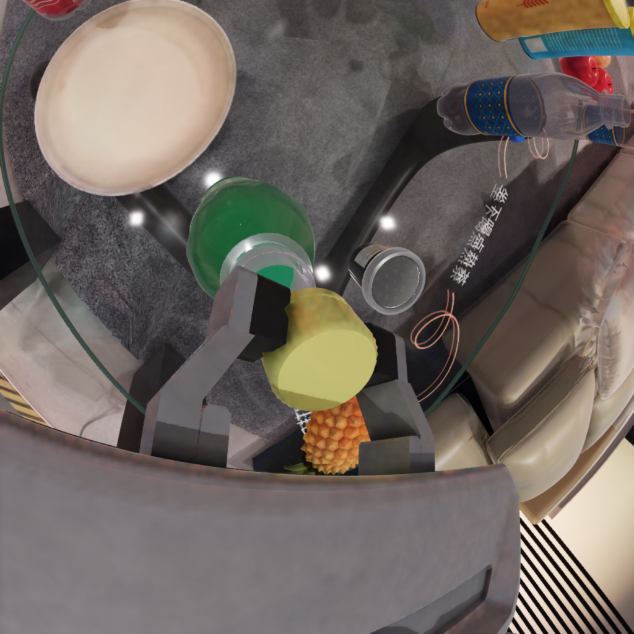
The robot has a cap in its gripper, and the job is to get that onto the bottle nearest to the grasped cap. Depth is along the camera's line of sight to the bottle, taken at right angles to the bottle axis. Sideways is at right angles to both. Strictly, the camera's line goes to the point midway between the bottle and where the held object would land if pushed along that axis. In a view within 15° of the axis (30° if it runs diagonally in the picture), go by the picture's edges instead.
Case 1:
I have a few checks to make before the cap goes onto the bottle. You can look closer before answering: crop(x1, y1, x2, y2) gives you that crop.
crop(180, 230, 380, 430)
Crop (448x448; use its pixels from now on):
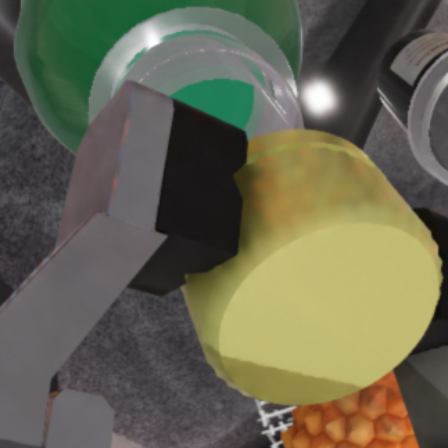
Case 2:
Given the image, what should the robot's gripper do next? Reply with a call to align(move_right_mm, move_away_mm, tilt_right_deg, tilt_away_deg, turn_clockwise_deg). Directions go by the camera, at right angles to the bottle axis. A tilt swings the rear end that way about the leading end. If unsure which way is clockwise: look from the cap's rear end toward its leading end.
align(-3.0, -12.5, 0, -4, 0)
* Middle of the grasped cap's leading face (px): (282, 233)
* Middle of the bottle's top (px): (216, 156)
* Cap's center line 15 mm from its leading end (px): (321, 300)
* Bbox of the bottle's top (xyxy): [120, 65, 306, 239]
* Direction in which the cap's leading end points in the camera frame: [-0.33, -0.49, 0.81]
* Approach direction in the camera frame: [-0.31, -0.44, 0.84]
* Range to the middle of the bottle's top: 9.3 cm
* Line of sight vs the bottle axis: 26°
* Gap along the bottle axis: 5 mm
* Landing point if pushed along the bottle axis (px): (273, 216)
